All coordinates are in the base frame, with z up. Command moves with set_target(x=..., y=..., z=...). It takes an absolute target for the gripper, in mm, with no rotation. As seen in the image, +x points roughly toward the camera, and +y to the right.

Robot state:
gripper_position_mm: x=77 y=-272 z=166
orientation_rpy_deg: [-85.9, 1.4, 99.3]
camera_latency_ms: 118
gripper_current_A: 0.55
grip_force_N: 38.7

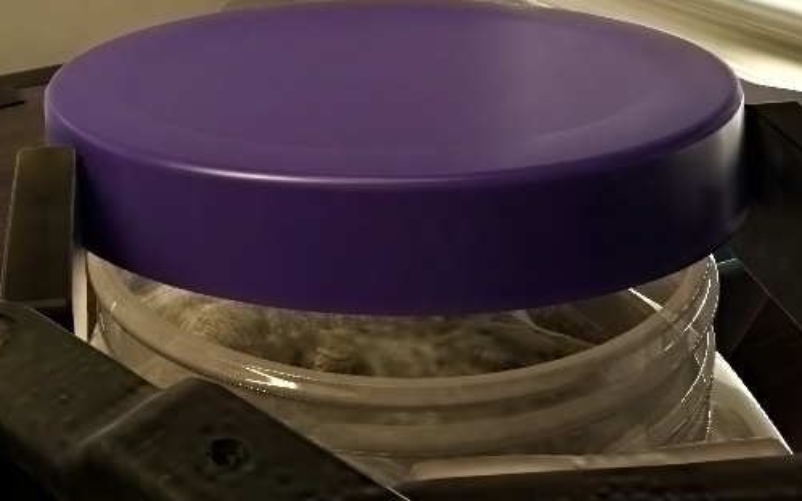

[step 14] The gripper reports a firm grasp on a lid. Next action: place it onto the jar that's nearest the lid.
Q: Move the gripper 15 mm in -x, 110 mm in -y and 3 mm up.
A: set_target(x=62, y=-382, z=169)
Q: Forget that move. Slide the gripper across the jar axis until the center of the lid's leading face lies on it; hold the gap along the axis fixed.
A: set_target(x=76, y=-271, z=166)
